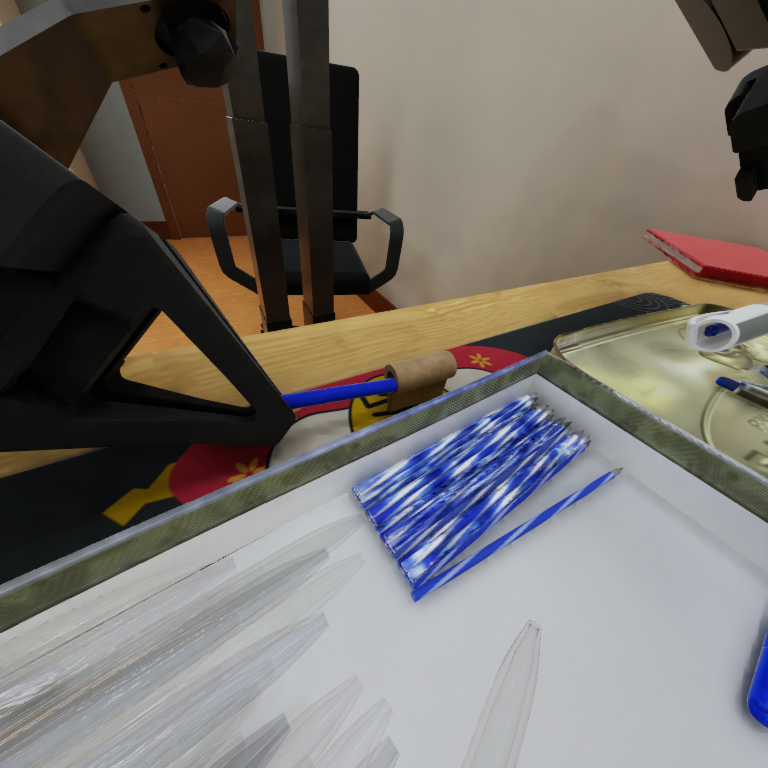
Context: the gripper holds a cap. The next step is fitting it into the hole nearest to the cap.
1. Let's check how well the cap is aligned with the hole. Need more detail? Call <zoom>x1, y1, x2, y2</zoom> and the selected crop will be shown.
<zoom>300, 330, 400, 430</zoom>
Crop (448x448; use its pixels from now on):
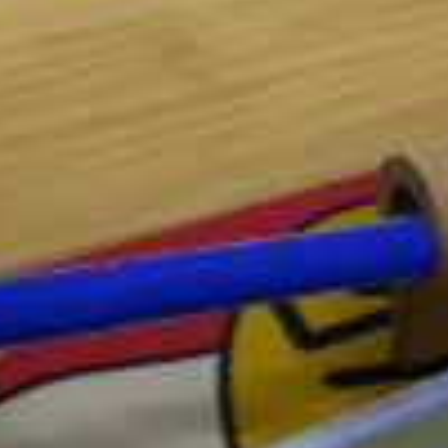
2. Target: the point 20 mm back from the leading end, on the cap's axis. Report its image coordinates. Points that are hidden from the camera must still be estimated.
(247, 273)
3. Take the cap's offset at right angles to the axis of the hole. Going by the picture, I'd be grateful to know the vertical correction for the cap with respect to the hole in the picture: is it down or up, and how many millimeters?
Up, 3 mm
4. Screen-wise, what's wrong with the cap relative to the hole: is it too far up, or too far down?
It's too far down on the screen.
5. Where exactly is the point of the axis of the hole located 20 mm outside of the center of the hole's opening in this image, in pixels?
(239, 264)
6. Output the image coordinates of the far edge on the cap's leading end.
(408, 248)
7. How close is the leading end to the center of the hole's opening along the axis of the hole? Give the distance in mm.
0 mm
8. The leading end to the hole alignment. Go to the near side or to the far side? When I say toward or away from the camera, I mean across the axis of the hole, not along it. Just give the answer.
Far side
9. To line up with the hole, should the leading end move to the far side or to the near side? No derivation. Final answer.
Far side
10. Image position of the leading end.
(421, 245)
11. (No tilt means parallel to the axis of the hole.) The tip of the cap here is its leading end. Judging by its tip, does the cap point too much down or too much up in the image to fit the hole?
down
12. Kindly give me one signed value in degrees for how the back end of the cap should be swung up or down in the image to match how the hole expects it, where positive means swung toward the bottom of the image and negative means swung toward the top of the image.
+5°
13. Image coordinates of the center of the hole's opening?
(408, 220)
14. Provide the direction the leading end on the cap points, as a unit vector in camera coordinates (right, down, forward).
[0.90, -0.14, 0.42]
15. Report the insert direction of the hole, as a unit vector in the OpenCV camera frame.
[0.88, -0.23, 0.41]
